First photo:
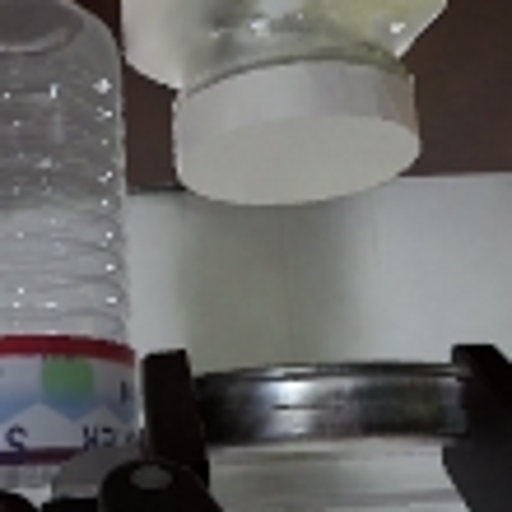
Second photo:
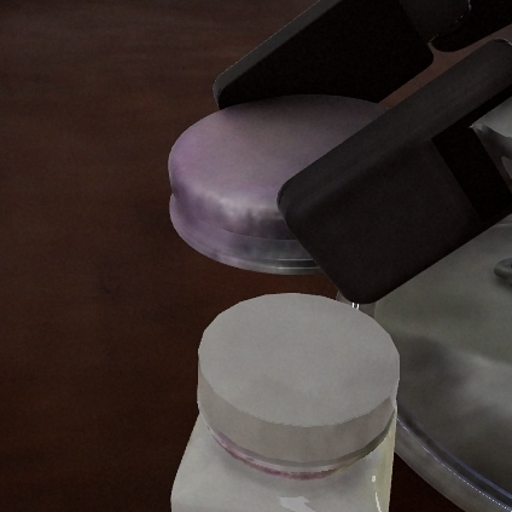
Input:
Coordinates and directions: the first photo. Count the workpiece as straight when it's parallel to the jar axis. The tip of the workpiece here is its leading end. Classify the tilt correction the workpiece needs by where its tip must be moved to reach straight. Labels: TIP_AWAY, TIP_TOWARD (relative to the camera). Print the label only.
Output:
TIP_AWAY
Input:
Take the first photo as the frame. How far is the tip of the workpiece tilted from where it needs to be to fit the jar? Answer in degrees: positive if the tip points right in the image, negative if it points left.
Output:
+3°
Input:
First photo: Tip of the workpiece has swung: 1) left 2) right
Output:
2
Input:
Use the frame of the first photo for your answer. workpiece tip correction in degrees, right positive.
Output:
-3
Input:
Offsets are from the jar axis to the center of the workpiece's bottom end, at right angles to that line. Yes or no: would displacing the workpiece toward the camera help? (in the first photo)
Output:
Yes
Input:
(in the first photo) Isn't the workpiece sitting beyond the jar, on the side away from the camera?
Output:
Yes
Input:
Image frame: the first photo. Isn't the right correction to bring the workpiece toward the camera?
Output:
Yes
